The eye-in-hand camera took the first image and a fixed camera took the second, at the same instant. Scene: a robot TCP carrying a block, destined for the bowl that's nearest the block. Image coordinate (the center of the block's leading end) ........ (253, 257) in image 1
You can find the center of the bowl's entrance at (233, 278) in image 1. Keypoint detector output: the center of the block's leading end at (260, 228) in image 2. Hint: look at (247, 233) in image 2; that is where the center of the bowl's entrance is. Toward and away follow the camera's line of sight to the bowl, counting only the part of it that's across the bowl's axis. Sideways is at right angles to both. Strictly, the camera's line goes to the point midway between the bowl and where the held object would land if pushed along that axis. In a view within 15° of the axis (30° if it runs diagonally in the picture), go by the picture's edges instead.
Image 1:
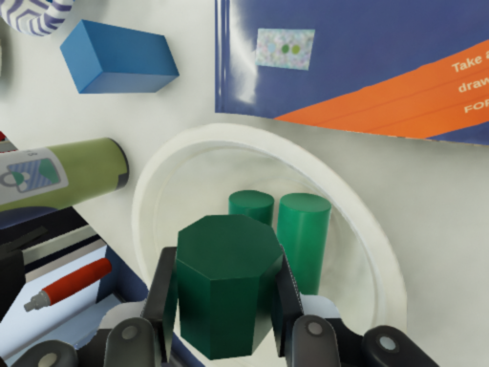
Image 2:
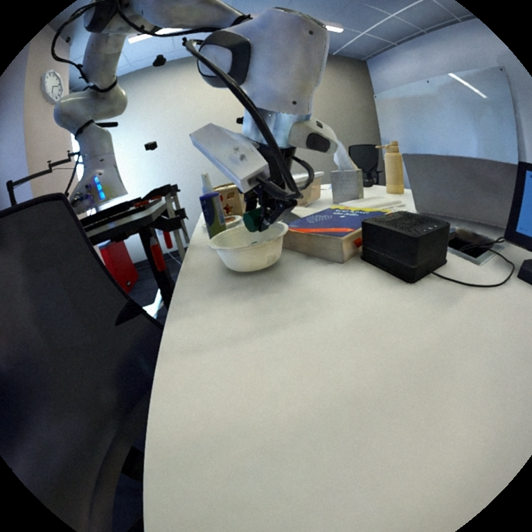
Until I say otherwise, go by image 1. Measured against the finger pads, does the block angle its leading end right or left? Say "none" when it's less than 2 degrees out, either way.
right

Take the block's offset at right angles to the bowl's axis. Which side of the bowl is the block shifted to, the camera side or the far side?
The camera side, 24.6 mm.

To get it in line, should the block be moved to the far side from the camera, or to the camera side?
To the far side from the camera, 24.6 mm.

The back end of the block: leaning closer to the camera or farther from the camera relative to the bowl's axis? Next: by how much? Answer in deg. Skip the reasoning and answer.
farther, 6 degrees

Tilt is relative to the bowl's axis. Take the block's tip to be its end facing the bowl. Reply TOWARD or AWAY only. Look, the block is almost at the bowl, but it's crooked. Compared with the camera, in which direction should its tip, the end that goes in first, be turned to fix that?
AWAY
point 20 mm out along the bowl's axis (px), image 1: (209, 301)
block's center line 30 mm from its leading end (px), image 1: (208, 298)
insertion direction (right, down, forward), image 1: [0.52, -0.27, 0.81]
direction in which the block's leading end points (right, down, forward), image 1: [0.59, -0.32, 0.74]
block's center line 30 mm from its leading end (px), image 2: (255, 213)
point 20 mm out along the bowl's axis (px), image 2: (245, 223)
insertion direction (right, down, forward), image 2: [0.17, 0.90, 0.41]
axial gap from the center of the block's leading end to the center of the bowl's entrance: 4.9 mm
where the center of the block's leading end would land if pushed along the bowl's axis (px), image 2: (260, 230)
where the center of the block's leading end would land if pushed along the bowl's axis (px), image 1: (259, 252)
